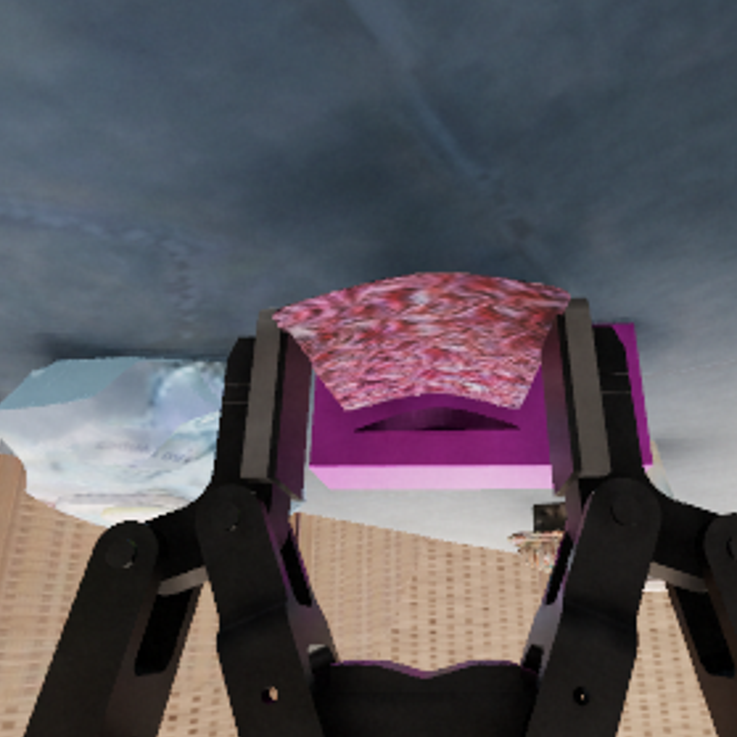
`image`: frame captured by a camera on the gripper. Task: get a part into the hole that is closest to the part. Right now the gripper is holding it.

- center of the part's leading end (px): (431, 401)
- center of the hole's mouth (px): (435, 419)
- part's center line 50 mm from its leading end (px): (426, 352)
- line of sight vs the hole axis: 19 degrees
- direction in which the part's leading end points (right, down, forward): [0.07, 0.26, 0.96]
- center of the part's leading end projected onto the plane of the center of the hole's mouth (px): (434, 419)
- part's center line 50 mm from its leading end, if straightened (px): (422, 332)
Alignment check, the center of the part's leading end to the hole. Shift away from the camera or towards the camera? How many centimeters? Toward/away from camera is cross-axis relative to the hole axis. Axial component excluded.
away, 0.02 cm
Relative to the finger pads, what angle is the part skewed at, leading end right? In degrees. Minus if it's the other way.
0
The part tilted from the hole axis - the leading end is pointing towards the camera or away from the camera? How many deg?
away, 6 degrees
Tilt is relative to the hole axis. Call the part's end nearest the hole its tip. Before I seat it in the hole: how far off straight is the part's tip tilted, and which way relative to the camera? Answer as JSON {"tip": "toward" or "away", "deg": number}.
{"tip": "away", "deg": 6}
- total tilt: 6 degrees
